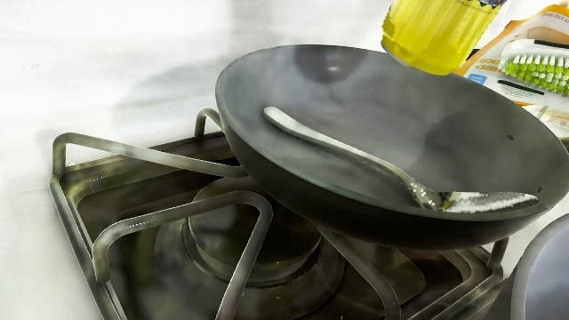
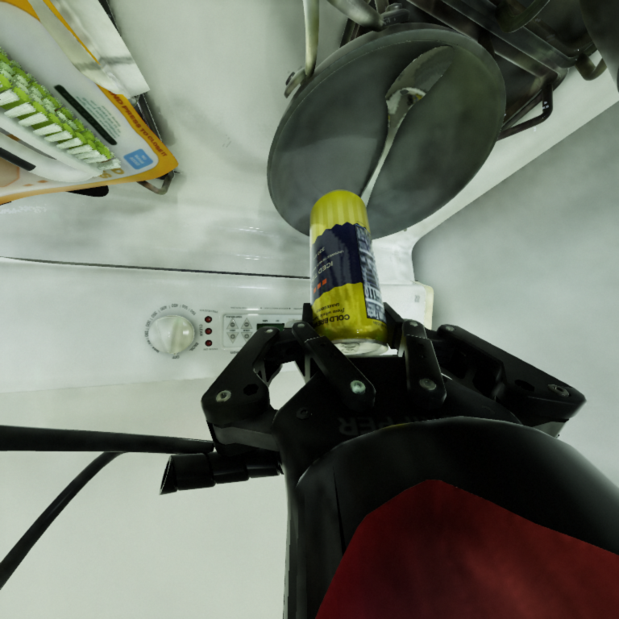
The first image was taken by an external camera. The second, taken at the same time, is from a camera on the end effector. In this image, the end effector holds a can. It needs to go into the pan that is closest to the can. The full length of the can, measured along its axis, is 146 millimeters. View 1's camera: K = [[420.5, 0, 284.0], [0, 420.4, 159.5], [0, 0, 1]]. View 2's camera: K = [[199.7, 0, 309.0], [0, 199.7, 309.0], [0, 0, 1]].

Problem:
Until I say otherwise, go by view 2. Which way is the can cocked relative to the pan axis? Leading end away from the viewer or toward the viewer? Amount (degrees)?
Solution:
away, 13.1°
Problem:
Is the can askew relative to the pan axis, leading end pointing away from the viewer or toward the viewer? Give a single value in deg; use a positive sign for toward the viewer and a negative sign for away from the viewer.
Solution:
-13.1
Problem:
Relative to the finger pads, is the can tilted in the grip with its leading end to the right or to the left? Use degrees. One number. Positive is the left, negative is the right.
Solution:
-0.7
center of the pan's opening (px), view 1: (387, 104)
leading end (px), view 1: (413, 57)
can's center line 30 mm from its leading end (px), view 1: (439, 13)
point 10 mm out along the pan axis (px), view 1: (392, 89)
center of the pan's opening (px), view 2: (368, 188)
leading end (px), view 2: (337, 210)
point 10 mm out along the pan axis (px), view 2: (369, 196)
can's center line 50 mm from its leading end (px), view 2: (340, 248)
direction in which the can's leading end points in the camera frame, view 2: [0.00, -0.91, 0.42]
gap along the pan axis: 21.7 mm
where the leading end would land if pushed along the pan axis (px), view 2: (335, 193)
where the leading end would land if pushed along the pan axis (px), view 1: (403, 88)
